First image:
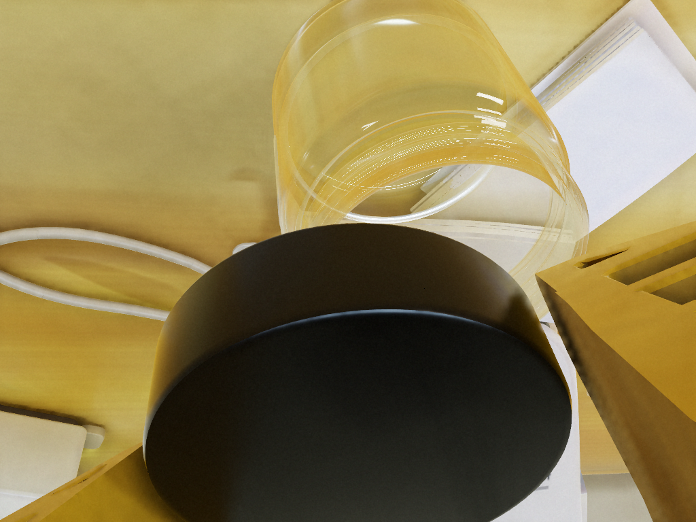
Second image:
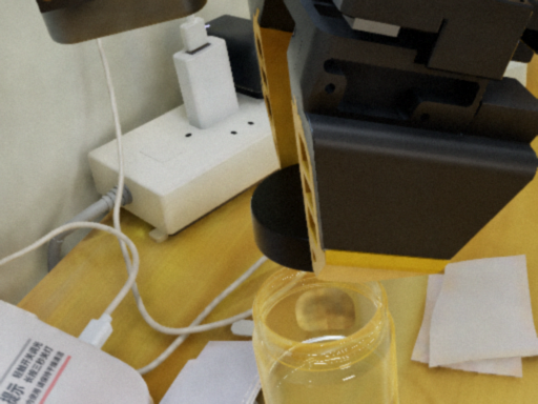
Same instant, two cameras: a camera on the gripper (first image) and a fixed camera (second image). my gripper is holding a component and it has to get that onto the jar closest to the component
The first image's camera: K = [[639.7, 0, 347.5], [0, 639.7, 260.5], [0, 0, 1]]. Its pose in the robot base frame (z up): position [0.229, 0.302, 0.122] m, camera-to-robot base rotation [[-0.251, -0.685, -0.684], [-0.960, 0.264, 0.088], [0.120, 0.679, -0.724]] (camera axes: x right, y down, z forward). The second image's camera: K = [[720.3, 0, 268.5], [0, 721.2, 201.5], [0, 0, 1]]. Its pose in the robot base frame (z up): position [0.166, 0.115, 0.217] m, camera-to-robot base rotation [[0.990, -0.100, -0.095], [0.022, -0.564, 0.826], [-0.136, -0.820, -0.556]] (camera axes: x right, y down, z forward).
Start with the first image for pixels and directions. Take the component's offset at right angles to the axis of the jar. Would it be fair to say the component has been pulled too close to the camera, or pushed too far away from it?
pulled

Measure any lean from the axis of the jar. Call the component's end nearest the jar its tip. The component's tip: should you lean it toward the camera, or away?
toward

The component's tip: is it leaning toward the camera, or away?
away

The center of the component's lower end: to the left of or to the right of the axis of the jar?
left

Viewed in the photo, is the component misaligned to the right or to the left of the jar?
Left
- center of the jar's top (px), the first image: (445, 274)
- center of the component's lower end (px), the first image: (351, 369)
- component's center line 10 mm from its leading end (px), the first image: (360, 435)
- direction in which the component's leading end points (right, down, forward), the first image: [-0.10, -0.65, 0.76]
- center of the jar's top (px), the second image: (318, 299)
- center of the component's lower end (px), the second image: (326, 229)
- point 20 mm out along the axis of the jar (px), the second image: (312, 252)
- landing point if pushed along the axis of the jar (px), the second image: (331, 267)
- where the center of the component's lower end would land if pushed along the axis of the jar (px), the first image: (337, 279)

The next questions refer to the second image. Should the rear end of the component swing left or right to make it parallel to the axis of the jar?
left

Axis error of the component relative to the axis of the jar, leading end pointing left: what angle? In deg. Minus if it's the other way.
3

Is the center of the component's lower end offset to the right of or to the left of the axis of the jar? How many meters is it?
0.0056 m right

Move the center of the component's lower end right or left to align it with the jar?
left
